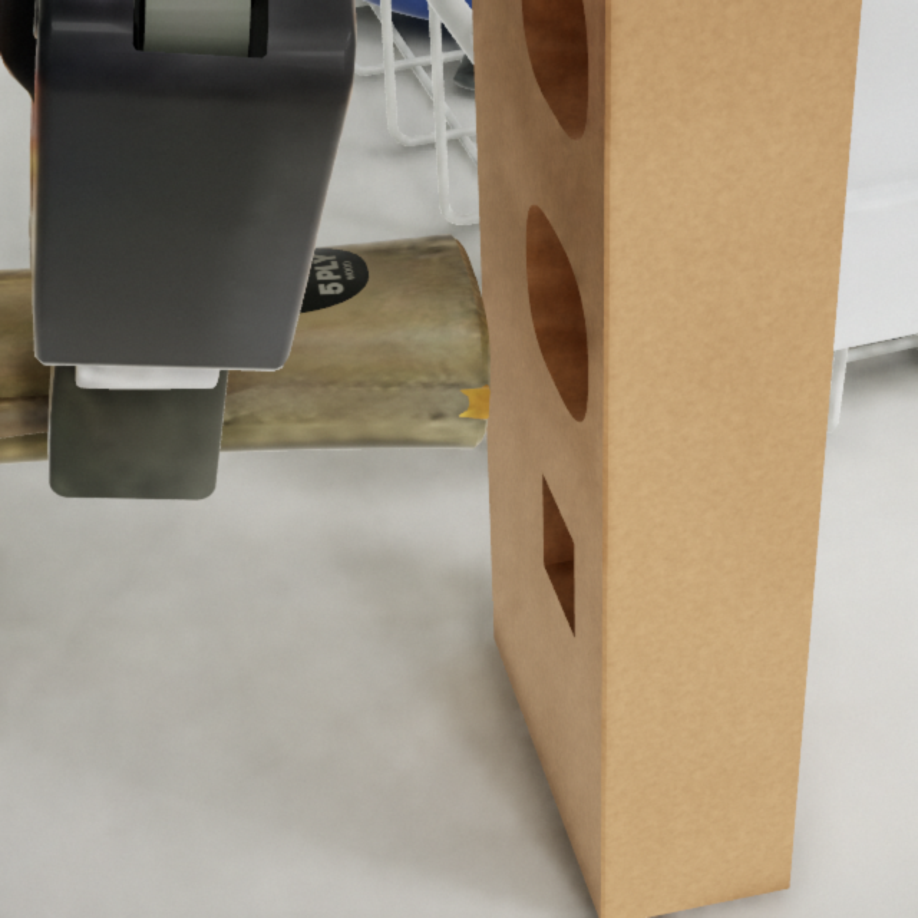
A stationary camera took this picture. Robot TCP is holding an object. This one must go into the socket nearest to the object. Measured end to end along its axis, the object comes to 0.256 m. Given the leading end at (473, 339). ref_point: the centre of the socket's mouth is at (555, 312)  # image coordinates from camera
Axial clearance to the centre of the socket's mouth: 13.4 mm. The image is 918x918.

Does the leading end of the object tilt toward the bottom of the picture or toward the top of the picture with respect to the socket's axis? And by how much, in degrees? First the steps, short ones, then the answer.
Leading end at (473, 339)
50 mm back along its center line: (123, 353)
If it were straight, that would be at (127, 393)
The difference has a component of 39.9 px toward the top of the picture
At about 7.11 px/mm, that's 39.9 / 7.11 = 5.6 mm
Its back end leans asin(5.6 / 50) = 6° that way, so its leading end points toward the bottom of the picture
Answer: 6 degrees down
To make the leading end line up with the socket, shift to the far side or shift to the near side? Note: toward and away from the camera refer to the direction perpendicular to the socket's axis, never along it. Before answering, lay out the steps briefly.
Leading end at (473, 339), socket at (555, 312)
Gap along the axis ≈ 13.4 mm
Pushed straight in, it lands at (562, 325)
Its miss has a component of 4.9 px to the near side
Scale that way ≈ 1.49 px/mm
Offset = 4.9 / 1.49 = 3.3 mm
Answer: far side
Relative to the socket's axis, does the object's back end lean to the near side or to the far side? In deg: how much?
1 degree to the far side
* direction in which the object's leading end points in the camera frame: [0.99, -0.05, 0.14]
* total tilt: 7 degrees
